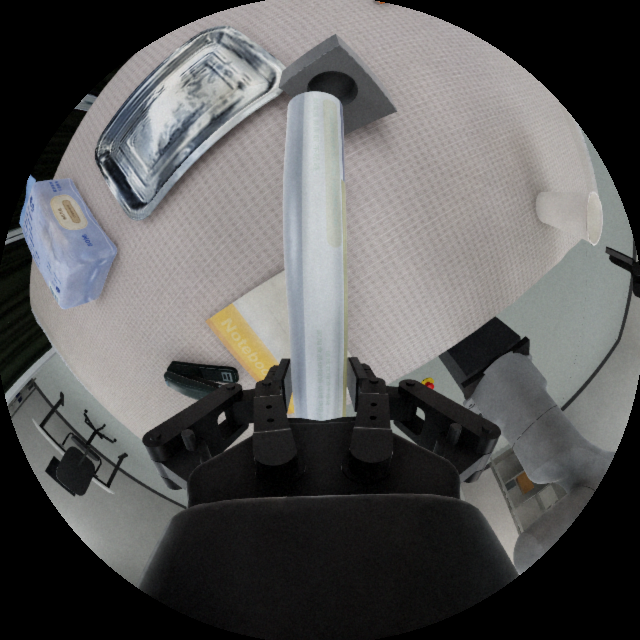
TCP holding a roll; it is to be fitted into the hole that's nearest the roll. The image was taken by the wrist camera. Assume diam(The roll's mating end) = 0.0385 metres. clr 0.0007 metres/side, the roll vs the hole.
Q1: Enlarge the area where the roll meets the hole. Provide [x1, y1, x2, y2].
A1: [150, 0, 450, 300]
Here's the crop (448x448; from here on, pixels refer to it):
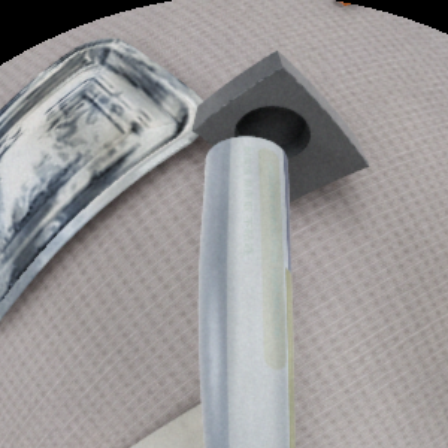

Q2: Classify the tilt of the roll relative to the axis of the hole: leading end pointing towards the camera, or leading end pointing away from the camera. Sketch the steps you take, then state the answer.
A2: If it were straight, the roll would be seen about 33° from end-on
It's seen about 47° from end-on
Its rear end leans 47 - 33 = 14° away from the camera, so its leading end points towards the camera
Answer: towards

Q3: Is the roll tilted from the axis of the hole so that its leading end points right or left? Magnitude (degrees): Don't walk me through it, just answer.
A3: right, 1°

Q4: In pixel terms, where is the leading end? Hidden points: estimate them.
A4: (246, 159)

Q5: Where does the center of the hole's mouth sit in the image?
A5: (272, 135)

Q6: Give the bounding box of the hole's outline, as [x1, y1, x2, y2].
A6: [234, 106, 310, 161]

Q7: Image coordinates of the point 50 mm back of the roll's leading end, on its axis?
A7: (247, 238)

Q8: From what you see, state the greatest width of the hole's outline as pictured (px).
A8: 76 px

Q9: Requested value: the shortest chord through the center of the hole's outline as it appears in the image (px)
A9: 55 px

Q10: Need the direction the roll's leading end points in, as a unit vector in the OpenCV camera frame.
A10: [-0.02, -0.98, -0.19]

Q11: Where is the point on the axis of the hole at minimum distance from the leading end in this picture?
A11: (275, 159)

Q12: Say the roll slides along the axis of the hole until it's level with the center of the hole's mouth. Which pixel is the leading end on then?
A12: (245, 135)
